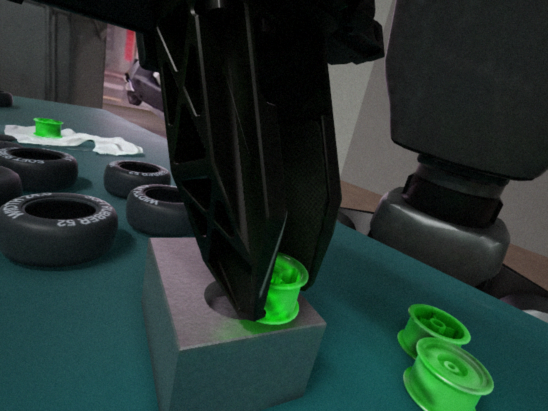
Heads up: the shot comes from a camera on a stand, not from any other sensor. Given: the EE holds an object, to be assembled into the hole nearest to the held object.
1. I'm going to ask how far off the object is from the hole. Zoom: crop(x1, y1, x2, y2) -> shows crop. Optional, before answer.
crop(160, 180, 370, 390)
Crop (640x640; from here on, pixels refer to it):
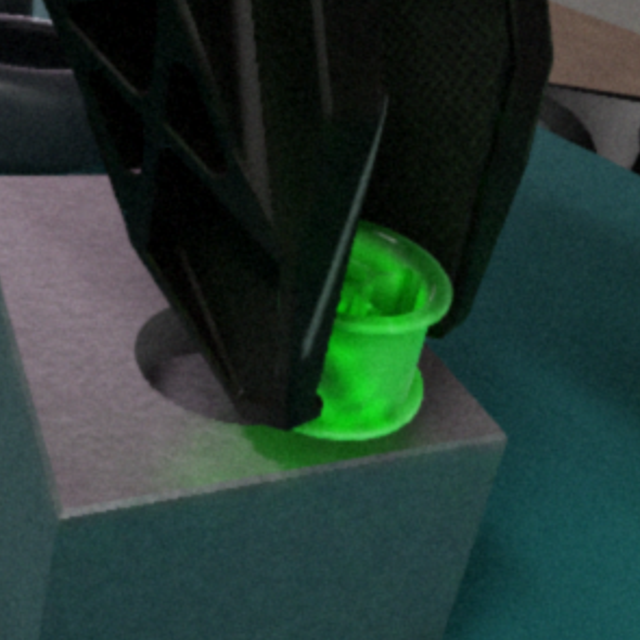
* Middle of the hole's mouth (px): (238, 356)
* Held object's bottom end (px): (323, 370)
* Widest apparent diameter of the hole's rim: 206 px
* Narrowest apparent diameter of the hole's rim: 121 px
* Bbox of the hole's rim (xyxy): [134, 298, 337, 425]
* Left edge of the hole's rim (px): (138, 332)
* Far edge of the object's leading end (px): (332, 315)
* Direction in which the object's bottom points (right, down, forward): [-0.22, 0.92, 0.32]
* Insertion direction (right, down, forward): [-0.22, 0.93, 0.29]
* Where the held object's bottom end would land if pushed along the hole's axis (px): (316, 398)
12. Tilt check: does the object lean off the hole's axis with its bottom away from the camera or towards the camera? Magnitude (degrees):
2 degrees away
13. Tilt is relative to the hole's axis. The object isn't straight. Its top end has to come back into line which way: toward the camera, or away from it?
away
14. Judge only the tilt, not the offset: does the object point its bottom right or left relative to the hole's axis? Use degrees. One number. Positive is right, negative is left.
0
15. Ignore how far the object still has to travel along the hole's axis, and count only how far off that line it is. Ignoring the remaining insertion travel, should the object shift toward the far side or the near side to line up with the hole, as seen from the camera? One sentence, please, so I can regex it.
It should shift toward the far side.
